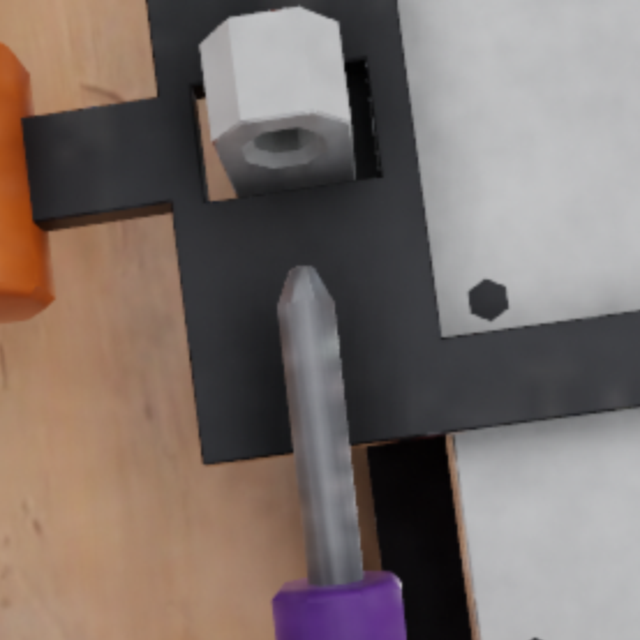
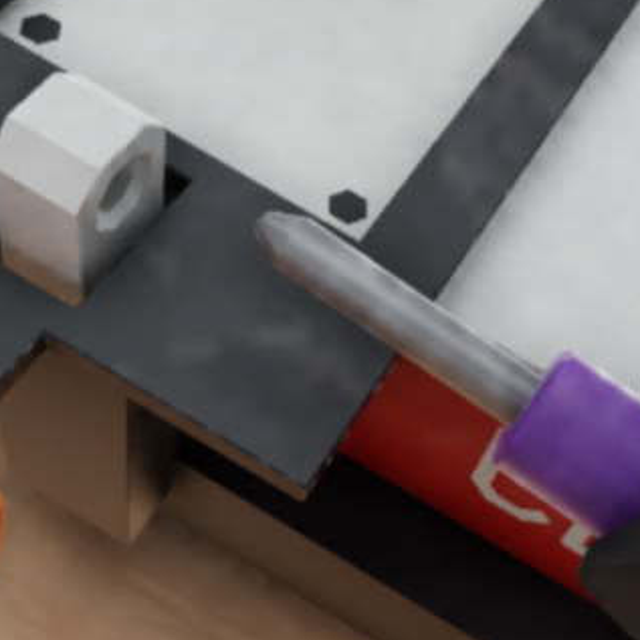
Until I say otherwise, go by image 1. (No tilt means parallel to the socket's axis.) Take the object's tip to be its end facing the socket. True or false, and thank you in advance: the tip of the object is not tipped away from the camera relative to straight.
True

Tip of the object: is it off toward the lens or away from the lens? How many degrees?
Toward the lens, 5°

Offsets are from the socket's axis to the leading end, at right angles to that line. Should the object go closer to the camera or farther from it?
Farther
